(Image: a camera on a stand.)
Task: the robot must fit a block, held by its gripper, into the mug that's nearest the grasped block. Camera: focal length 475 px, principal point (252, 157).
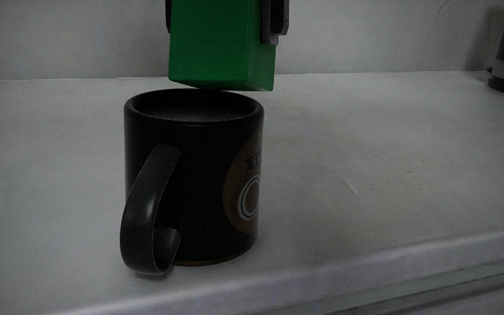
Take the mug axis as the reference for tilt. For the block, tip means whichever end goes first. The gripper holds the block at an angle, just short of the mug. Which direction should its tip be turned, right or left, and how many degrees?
Right, 2 degrees
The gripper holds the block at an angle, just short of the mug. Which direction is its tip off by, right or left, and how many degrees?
Left, 2 degrees
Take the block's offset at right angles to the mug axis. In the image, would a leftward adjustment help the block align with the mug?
Yes
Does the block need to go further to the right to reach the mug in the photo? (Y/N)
N
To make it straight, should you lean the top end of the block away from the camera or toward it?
toward
